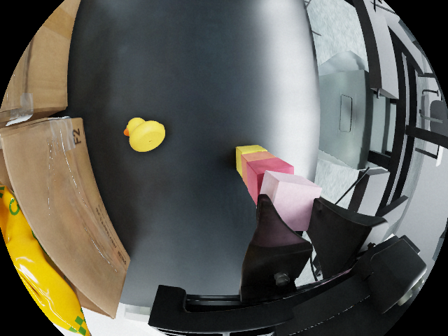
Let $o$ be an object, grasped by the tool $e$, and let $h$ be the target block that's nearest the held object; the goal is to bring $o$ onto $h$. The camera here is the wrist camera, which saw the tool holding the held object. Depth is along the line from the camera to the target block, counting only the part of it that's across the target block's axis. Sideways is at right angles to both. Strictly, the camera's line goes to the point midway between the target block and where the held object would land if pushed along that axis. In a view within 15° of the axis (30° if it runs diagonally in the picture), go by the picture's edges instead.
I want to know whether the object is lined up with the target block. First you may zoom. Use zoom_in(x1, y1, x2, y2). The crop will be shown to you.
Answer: zoom_in(210, 140, 310, 240)
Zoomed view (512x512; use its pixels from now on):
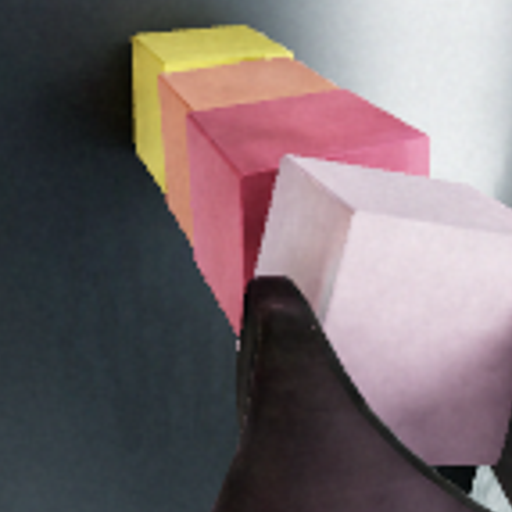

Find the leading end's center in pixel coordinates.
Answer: (355, 268)

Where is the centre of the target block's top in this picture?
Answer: (339, 246)

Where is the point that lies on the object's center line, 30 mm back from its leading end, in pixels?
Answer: (426, 342)

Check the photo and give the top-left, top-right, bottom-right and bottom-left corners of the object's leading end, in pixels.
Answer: (280, 151), (470, 183), (416, 369), (233, 351)

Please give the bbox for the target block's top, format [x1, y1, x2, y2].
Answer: [238, 134, 434, 352]

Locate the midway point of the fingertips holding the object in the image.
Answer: (372, 316)

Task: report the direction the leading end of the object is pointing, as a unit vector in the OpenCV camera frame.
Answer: [-0.01, -0.19, 0.98]

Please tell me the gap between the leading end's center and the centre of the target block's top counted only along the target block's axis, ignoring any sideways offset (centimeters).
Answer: 0.79 cm

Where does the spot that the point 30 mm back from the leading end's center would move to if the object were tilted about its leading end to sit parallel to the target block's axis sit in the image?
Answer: (446, 365)

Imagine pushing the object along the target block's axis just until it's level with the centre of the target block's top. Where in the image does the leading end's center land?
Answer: (335, 247)

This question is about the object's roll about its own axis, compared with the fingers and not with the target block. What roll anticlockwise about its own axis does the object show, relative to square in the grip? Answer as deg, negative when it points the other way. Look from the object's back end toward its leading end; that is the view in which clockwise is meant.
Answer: -10

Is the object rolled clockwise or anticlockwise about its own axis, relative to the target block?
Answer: clockwise

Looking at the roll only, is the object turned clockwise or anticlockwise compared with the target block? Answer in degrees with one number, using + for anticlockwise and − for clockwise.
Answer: -16

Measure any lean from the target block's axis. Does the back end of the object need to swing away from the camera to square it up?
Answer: Yes

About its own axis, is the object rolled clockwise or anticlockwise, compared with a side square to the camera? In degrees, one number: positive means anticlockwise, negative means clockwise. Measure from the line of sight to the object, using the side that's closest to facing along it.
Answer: 34

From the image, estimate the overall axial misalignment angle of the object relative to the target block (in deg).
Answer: 11°
